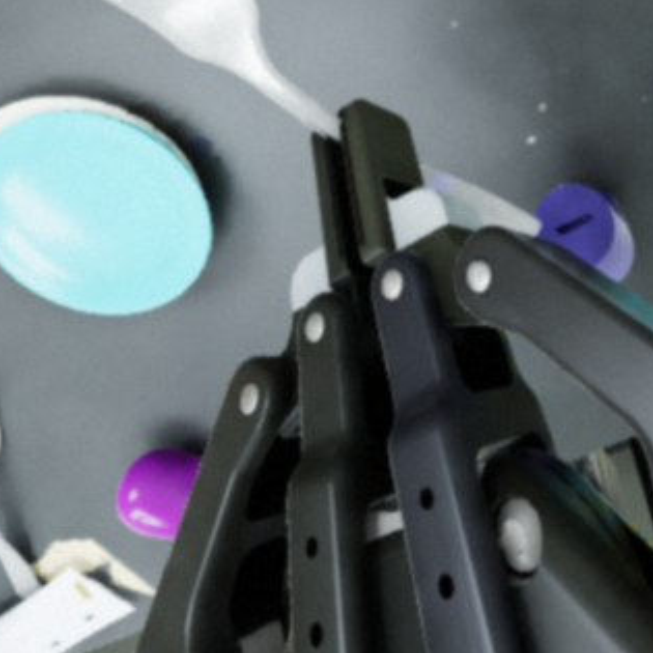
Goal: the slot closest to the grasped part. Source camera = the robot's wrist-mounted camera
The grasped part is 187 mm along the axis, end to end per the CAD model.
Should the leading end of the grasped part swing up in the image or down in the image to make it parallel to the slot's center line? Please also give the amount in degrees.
Up, 5 degrees
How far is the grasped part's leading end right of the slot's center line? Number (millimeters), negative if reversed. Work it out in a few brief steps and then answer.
Leading end at [528, 236], slot at [572, 225]
Gap along the axis ≈ 19.4 mm
Pushed straight in, it lands at [546, 249]
Its miss has a component of 28.3 px left
Scale that way ≈ 2.58 px/mm
Offset = 28.3 / 2.58 = 11.0 mm
So: -11.0
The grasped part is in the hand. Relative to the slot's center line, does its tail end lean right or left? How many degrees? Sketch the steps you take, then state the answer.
Leading end at [528, 236]
50 mm back along its center line: [443, 184]
If it were straight, that would be at [469, 195]
The difference has a component of 27.7 px left
At about 3.16 px/mm, that's 27.7 / 3.16 = 8.8 mm
Its tail end leans asin(8.8 / 50) = 10° that way, so its leading end points right
So: Left, 10 degrees
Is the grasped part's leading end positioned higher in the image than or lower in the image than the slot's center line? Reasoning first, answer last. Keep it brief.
Leading end at [528, 236], slot at [572, 225]
Gap along the axis ≈ 19.4 mm
Pushed straight in, it lands at [546, 249]
Its miss has a component of 20.5 px down in the image
Scale that way ≈ 2.85 px/mm
Offset = 20.5 / 2.85 = 7.2 mm
So: Lower
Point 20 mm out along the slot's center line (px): [556, 211]
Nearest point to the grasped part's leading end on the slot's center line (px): [556, 211]
